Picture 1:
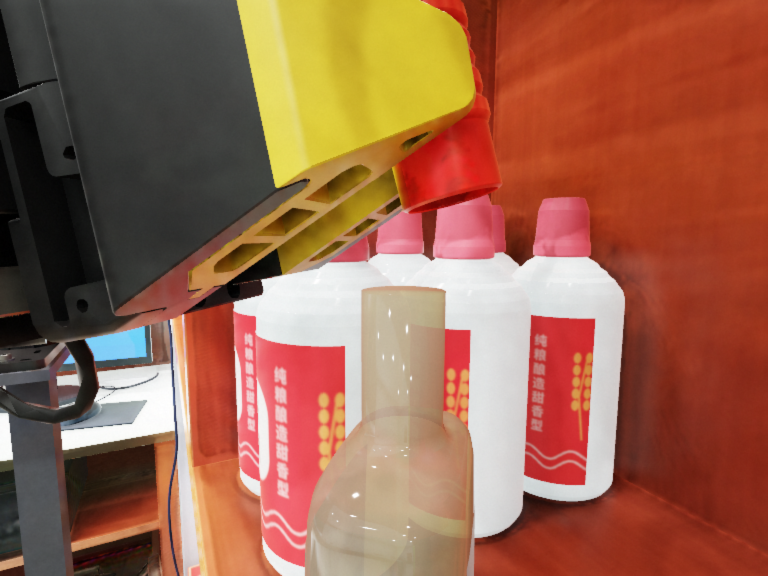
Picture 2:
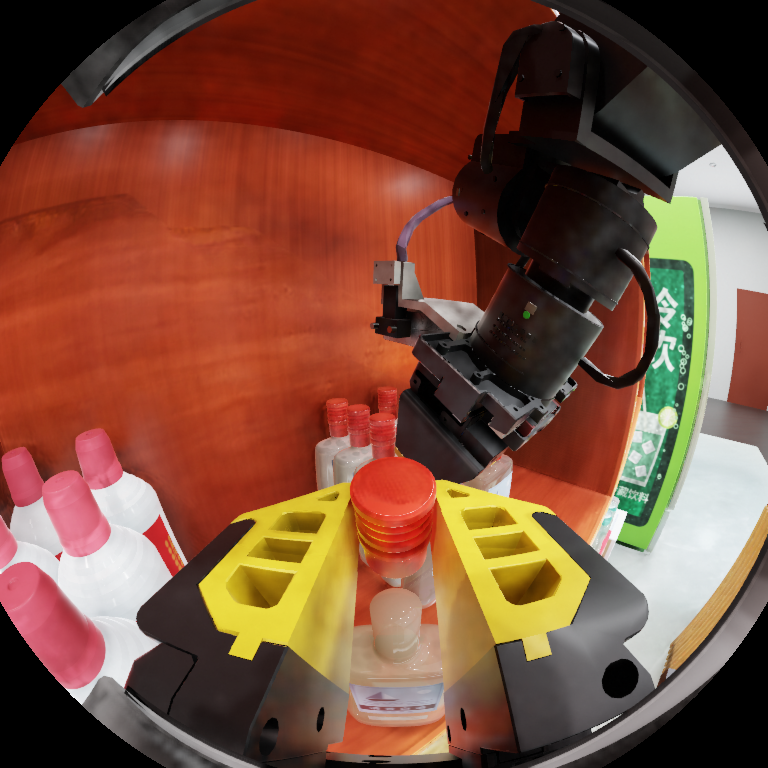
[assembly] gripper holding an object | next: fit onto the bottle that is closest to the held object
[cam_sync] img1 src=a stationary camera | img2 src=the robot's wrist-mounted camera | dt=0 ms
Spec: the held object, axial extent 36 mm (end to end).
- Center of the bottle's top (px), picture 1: (403,290)
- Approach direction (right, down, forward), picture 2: [0.04, 0.97, 0.24]
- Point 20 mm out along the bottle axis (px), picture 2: (394,573)
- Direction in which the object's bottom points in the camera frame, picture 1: [0.25, 0.97, 0.05]

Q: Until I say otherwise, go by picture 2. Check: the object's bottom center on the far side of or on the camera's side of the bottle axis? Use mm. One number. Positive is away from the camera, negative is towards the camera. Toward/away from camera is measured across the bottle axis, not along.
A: 10

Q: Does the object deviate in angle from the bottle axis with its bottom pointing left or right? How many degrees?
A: 0°

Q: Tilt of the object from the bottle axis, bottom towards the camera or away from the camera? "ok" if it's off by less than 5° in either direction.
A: Away

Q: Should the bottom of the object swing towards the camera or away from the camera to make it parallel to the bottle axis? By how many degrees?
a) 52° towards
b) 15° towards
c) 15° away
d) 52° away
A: b
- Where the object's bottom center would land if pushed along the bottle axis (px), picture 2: (396,585)
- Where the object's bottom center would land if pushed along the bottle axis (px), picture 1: (450,292)
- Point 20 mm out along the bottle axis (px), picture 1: (404,197)
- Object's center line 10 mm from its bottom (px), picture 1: (440,153)
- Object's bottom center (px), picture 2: (395,552)
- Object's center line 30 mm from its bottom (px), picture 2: (393,499)
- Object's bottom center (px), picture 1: (452,201)
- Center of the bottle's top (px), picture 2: (395,606)
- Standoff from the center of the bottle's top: 19 mm

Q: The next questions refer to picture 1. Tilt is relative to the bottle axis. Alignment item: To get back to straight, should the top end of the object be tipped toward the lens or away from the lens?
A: The top end should be tipped 3° toward the lens.

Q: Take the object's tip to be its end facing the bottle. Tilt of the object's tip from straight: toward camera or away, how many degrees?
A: Toward, 3°
